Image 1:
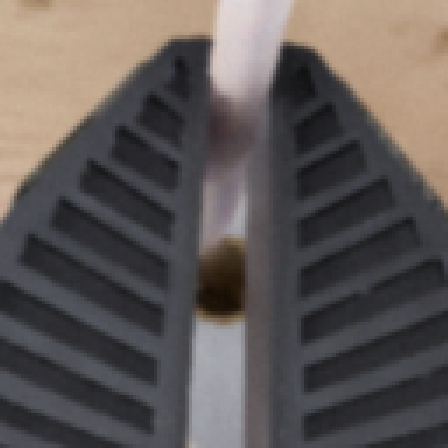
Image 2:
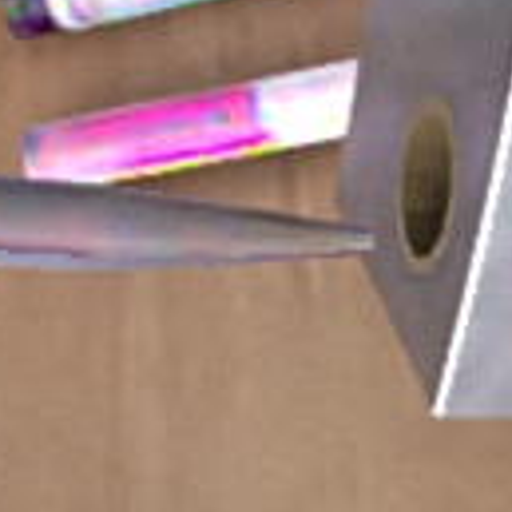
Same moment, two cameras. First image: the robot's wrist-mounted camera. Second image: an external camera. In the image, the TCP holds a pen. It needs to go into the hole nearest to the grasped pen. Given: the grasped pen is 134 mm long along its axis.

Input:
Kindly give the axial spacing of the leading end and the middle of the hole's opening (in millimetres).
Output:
4.1

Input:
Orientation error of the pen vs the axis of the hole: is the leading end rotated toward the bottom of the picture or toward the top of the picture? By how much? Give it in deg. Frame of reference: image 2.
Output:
0.1 degrees down

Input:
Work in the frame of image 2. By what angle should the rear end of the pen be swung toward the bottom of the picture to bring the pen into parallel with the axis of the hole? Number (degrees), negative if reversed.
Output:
0.1

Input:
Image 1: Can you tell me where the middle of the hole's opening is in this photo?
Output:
(222, 279)

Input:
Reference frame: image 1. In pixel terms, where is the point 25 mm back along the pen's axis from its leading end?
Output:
(213, 204)

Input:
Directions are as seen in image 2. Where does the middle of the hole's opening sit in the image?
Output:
(425, 183)

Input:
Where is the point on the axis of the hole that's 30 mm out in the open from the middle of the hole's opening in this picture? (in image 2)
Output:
(44, 160)

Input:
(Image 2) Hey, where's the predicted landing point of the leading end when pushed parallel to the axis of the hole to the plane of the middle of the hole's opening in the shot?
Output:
(419, 243)

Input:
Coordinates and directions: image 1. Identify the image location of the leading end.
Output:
(203, 249)

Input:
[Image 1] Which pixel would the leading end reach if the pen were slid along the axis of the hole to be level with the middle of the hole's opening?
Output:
(202, 256)

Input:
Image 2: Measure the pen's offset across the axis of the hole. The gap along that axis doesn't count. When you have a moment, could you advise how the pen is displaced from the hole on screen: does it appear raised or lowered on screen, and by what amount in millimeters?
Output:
Lowered, 4.7 mm

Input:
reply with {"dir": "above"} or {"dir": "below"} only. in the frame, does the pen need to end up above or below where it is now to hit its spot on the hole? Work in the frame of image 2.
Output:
{"dir": "above"}

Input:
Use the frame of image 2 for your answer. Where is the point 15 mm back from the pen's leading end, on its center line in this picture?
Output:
(181, 231)

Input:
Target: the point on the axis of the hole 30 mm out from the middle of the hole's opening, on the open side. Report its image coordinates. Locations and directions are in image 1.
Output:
(236, 229)

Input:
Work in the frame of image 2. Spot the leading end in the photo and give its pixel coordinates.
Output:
(369, 241)
